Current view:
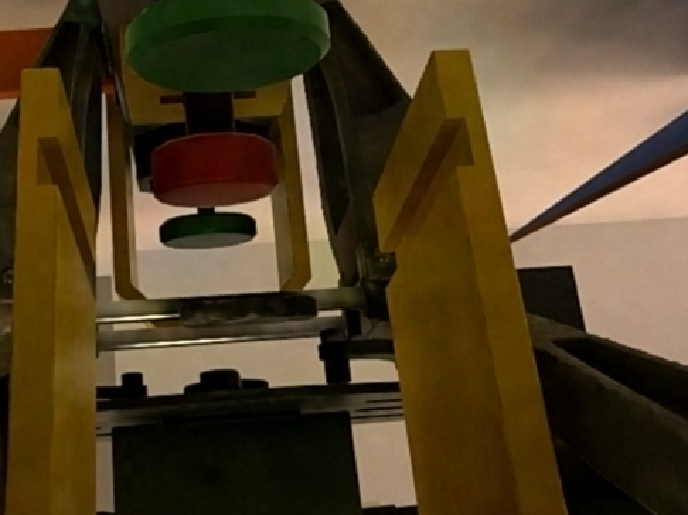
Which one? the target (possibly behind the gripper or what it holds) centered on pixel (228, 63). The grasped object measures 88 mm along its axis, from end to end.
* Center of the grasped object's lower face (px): [238, 141]
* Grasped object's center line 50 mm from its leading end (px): [265, 486]
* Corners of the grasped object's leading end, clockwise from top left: [21, 68], [469, 47], [400, 195], [67, 211]
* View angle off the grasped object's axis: 64.2°
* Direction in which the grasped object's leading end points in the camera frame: [-0.04, -0.89, 0.46]
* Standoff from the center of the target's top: 12.6 mm
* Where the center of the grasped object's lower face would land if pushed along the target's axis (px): [231, 64]

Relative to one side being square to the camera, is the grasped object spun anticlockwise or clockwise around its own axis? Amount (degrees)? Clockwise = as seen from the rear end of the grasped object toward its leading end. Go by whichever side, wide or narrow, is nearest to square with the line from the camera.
Clockwise, 3.9°

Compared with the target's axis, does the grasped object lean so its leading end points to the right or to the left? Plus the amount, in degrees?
Right, 0.5°

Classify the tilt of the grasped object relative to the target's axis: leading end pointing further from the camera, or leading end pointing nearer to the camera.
Further

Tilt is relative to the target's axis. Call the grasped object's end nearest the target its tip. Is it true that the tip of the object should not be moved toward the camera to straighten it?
No
